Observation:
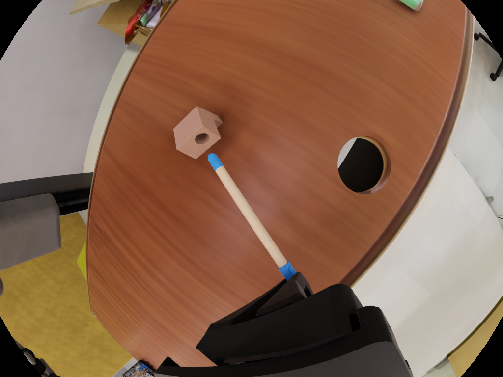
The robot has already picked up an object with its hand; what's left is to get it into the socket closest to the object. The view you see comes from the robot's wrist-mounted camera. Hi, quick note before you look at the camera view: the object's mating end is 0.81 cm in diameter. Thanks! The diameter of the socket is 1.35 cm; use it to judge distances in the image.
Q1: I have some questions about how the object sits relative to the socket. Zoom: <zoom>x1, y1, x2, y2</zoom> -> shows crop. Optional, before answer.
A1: <zoom>140, 100, 240, 200</zoom>
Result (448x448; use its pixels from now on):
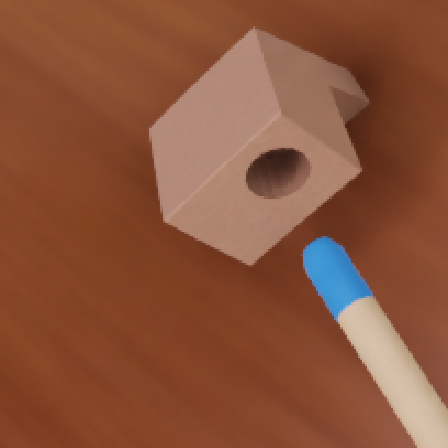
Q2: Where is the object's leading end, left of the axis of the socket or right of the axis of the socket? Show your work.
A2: Leading end at (316, 247), socket at (278, 173)
Gap along the axis ≈ 22.9 mm
Pushed straight in, it lands at (290, 166)
Its miss has a component of 13.4 px right
Scale that way ≈ 5.01 px/mm
Offset = 13.4 / 5.01 = 2.7 mm
Answer: Right
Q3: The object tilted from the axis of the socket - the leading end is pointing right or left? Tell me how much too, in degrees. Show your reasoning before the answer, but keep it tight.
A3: Leading end at (316, 247)
30 mm back along its center line: (402, 381)
If it were straight, that would be at (361, 379)
The difference has a component of 39.4 px right
At about 5.95 px/mm, that's 39.4 / 5.95 = 6.6 mm
Its tail end leans asin(6.6 / 30) = 13° that way, so its leading end points left
Answer: 13 degrees left
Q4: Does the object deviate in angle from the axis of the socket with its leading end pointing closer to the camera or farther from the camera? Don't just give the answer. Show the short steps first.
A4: If it were straight, the object would be seen about 49° from end-on
It's seen about 65° from end-on
Its tail end leans 65 - 49 = 16° farther from the camera, so its leading end points closer to the camera
Answer: Closer
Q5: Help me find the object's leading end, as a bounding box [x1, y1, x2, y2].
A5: [299, 234, 333, 259]
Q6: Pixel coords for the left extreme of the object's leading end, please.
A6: (299, 257)
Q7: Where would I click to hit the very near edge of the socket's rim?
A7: (270, 150)
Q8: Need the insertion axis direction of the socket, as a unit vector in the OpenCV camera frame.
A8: [-0.36, -0.81, 0.47]
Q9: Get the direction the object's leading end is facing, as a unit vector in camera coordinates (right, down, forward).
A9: [-0.55, -0.81, 0.18]
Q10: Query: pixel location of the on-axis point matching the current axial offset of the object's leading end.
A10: (303, 255)
